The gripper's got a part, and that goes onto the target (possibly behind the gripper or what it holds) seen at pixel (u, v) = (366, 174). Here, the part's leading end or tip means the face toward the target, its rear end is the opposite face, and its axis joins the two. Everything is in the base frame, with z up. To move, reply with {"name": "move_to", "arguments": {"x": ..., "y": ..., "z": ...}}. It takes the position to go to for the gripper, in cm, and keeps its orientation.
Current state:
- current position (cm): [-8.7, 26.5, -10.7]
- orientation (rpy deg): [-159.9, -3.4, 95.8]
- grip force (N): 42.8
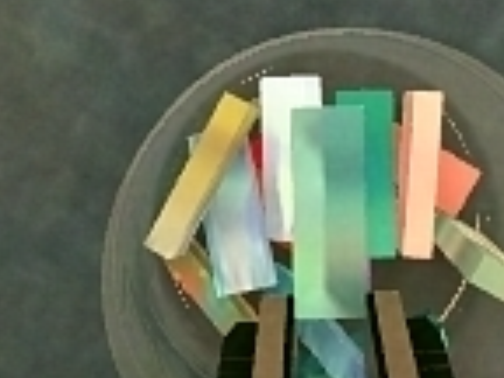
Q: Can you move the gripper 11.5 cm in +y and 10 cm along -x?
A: {"name": "move_to", "arguments": {"x": -18.7, "y": 38.0, "z": -10.7}}
